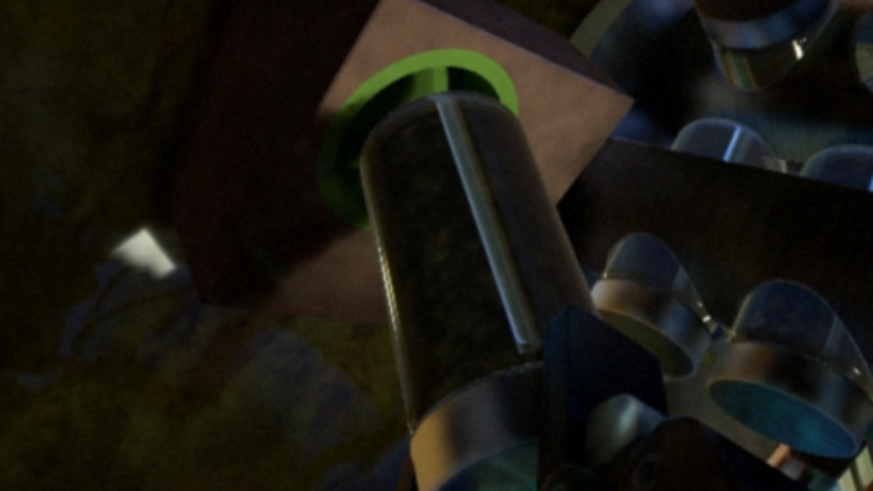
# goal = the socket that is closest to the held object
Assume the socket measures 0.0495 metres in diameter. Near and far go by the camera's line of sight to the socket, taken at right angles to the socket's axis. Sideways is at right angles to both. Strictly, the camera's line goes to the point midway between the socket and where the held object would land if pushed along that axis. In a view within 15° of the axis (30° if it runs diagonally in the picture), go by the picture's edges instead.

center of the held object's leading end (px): x=441, y=150
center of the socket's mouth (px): x=422, y=147
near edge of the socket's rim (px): x=379, y=91
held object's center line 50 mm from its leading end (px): x=487, y=306
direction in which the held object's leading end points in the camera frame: [-0.18, -0.72, 0.67]
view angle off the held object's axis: 45°
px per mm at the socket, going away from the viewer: 2.6
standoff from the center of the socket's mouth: 7 mm
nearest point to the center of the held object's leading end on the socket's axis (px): x=433, y=162
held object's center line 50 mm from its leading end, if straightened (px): x=542, y=282
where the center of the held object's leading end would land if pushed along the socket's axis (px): x=429, y=135
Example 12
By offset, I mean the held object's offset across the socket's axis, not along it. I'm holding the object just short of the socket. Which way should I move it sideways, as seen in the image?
Left.
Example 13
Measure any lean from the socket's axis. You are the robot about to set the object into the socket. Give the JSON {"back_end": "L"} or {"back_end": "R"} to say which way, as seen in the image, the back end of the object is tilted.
{"back_end": "L"}
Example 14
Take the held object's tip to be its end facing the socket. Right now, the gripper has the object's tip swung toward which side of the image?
Right
